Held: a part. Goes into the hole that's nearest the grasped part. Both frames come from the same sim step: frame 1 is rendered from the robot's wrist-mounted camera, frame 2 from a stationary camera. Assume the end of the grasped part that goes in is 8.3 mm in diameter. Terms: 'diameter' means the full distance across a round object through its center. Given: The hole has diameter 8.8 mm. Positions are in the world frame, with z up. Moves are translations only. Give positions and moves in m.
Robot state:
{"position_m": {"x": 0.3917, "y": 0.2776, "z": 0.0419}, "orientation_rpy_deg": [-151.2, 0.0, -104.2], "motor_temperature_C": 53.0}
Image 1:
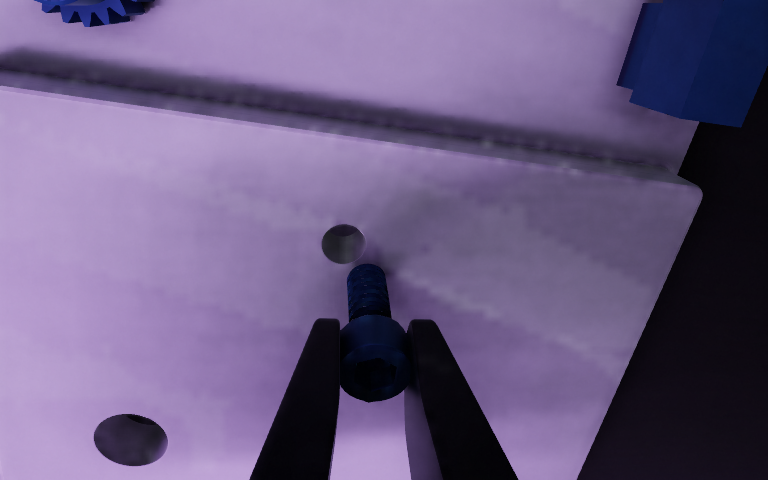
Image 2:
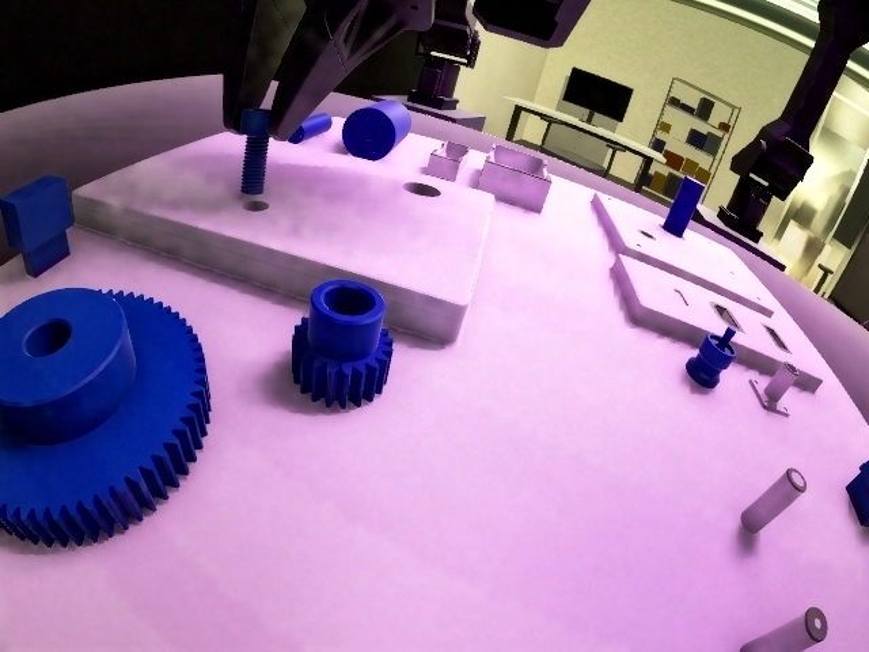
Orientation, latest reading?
[-151.2, 0.0, -104.2]
